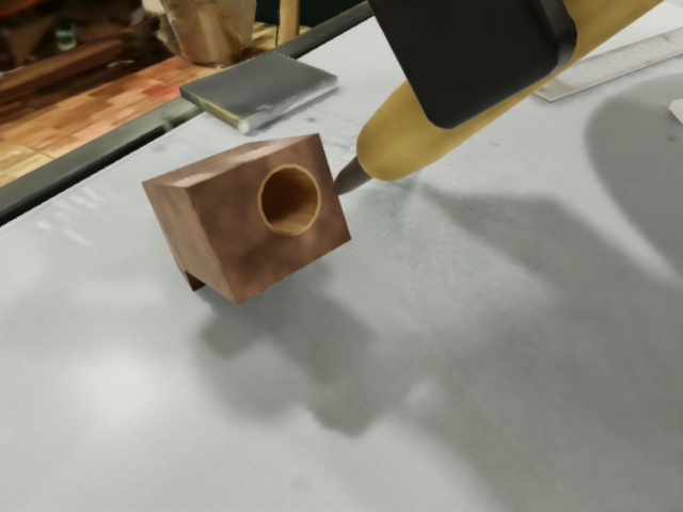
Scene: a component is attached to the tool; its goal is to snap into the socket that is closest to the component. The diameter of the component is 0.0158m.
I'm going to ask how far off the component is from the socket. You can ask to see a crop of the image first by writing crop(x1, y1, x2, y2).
crop(230, 80, 480, 330)
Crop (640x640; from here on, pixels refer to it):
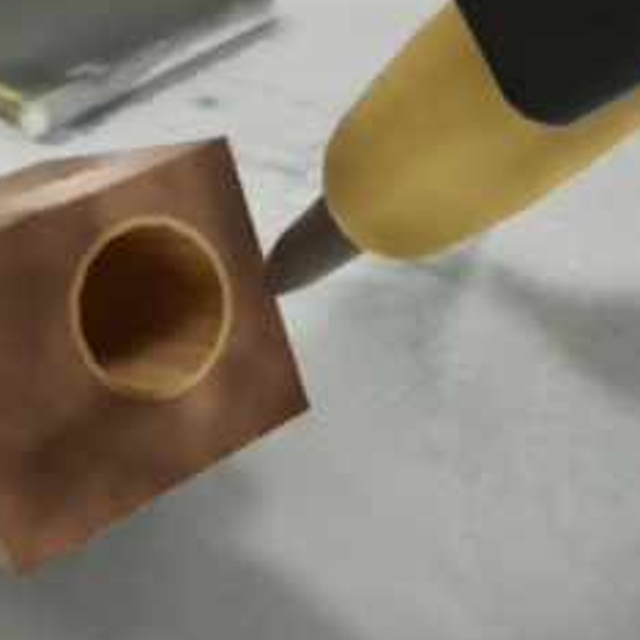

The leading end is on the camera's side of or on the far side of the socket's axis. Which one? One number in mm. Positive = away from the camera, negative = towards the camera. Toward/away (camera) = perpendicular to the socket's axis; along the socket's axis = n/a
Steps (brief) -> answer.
Leading end at (273, 279), socket at (154, 308)
Gap along the axis ≈ 9.6 mm
Pushed straight in, it lands at (221, 276)
Its miss has a component of 64.7 px away from the camera
Scale that way ≈ 8.18 px/mm
Offset = 64.7 / 8.18 = 7.9 mm
=> 7.9

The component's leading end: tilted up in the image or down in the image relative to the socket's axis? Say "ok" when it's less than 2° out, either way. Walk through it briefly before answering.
Leading end at (273, 279)
30 mm back along its center line: (466, 126)
If it were straight, that would be at (493, 293)
The difference has a component of 165.0 px up in the image
At about 13.13 px/mm, that's 165.0 / 13.13 = 12.6 mm
Its rear end leans asin(12.6 / 30) = 25° that way, so its leading end points down in the image
=> Down

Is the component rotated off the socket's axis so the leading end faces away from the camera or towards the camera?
Away
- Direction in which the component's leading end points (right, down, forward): [-0.51, 0.27, 0.82]
